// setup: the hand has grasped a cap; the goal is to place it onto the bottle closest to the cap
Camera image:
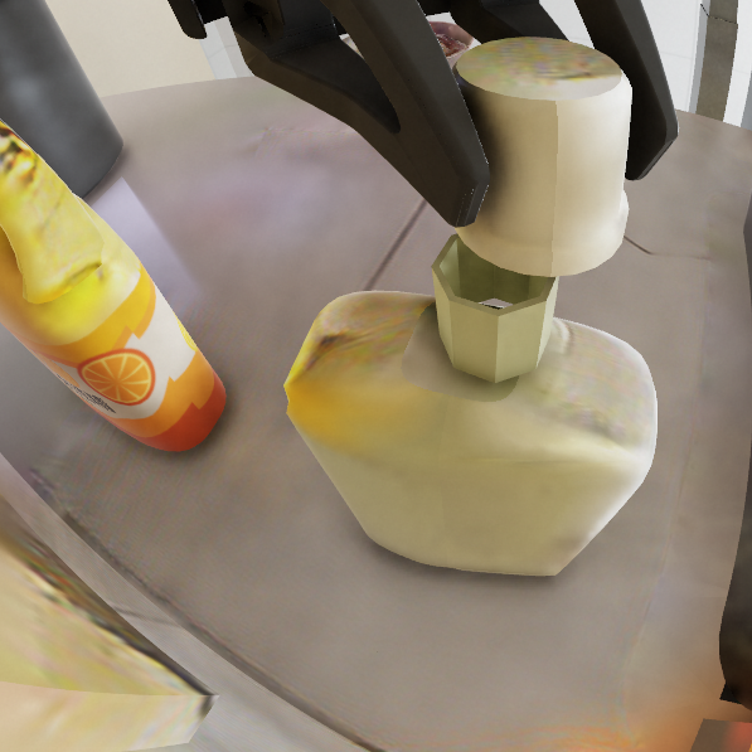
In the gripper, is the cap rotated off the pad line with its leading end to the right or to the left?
Right
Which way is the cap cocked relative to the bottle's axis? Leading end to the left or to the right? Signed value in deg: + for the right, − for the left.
0
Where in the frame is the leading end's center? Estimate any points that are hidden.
[538, 211]
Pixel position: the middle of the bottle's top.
[496, 265]
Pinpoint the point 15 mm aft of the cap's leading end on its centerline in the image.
[540, 134]
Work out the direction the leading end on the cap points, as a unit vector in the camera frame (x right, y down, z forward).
[0.29, 0.57, 0.77]
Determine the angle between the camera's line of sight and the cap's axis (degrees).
51°
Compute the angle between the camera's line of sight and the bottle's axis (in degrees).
46°
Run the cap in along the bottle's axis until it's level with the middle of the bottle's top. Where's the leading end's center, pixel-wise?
[535, 265]
